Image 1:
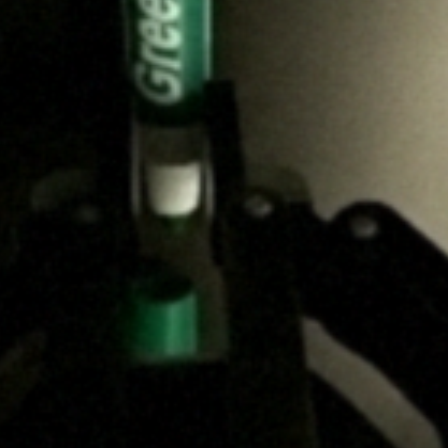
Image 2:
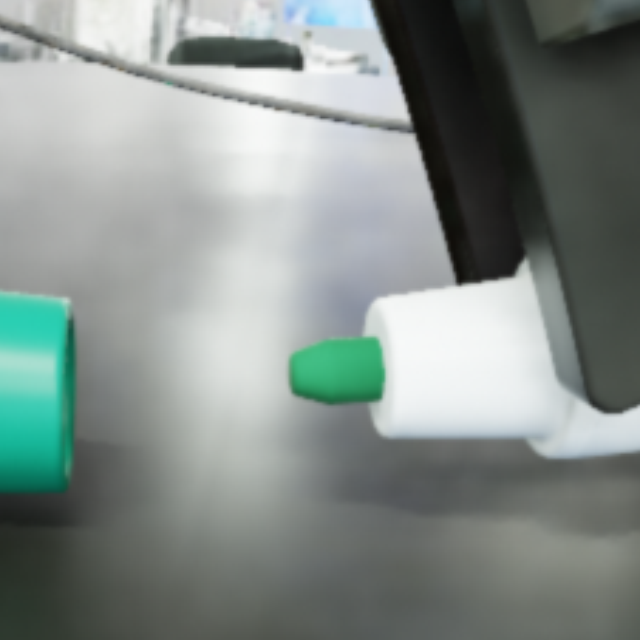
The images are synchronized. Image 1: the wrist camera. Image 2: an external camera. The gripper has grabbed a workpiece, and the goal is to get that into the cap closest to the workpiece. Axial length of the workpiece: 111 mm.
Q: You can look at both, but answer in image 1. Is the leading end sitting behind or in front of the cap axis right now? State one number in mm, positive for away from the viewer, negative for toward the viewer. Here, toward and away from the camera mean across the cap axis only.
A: -3.1
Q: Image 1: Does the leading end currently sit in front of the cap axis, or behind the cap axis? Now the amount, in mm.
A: In front, 3.1 mm
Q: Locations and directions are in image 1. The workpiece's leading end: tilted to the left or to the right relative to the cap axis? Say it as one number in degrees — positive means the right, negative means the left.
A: 1
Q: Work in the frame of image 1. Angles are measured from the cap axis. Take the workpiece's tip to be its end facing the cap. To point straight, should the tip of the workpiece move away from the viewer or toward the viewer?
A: toward
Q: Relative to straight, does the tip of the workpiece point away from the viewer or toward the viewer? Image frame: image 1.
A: away
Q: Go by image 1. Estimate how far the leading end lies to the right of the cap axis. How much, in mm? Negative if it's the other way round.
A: 3.5
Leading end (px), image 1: (174, 230)
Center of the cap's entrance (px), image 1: (161, 287)
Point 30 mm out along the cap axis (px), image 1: (158, 176)
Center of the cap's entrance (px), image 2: (68, 396)
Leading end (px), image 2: (289, 374)
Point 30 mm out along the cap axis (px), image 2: (430, 403)
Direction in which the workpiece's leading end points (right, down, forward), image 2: [-1.00, 0.05, -0.05]
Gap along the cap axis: 17.4 mm
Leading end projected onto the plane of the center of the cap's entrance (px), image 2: (65, 367)
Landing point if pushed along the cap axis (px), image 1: (175, 293)
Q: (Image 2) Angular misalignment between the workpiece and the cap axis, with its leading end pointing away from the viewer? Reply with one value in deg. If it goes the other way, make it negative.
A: 0
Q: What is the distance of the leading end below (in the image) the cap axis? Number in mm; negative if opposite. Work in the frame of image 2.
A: -2.2
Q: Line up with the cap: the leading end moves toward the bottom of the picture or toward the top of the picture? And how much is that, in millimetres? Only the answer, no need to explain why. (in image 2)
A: Down, 2.2 mm
